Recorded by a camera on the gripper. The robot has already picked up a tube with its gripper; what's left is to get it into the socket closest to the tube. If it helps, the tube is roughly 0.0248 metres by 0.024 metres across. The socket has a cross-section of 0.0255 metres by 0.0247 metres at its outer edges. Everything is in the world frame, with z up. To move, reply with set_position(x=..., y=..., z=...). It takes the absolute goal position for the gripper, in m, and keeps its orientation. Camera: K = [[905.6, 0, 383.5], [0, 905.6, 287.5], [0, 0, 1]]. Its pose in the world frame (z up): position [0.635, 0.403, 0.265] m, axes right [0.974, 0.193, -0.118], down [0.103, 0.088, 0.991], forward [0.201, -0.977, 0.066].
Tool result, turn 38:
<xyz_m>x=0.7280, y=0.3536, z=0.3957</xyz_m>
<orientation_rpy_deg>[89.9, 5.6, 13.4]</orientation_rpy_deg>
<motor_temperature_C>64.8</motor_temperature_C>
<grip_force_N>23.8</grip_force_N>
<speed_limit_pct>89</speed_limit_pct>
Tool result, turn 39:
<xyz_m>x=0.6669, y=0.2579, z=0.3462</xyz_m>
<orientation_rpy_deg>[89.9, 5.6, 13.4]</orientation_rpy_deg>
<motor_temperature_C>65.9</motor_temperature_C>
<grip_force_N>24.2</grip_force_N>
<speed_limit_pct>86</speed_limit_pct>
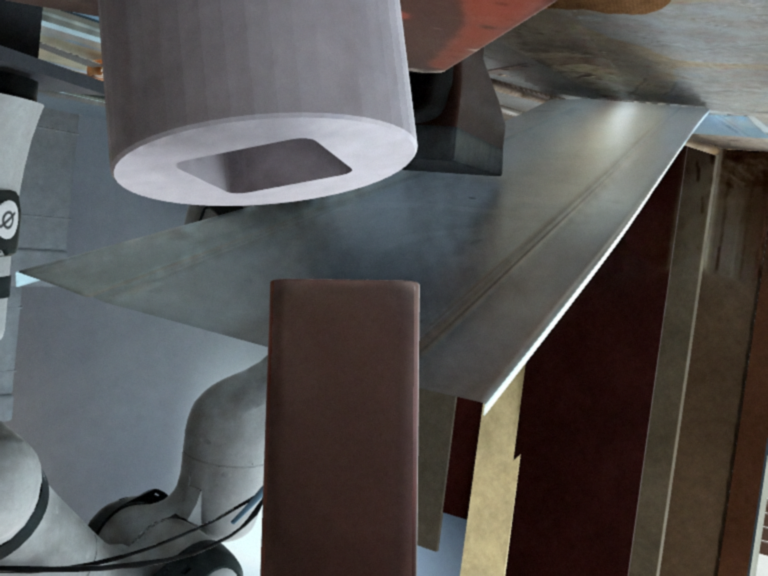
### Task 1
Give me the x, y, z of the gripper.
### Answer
x=0.6669, y=0.2579, z=0.3462
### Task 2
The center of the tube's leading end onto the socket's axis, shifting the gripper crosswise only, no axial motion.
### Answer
set_position(x=0.6560, y=0.2555, z=0.3489)
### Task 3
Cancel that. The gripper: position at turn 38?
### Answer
x=0.7280, y=0.3536, z=0.3957
